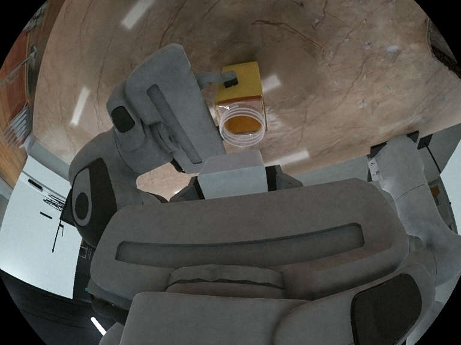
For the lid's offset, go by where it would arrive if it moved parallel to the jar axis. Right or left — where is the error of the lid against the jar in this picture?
Left
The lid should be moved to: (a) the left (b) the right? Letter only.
b
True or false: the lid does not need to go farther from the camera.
True
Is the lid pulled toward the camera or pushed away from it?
pushed
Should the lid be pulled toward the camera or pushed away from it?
pulled
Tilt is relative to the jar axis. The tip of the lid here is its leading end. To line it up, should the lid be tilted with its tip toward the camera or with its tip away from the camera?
Tilt it 25° with its tip toward the camera.
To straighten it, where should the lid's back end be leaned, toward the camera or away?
It should be leaned away from the camera.
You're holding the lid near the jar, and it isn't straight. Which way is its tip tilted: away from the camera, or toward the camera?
away
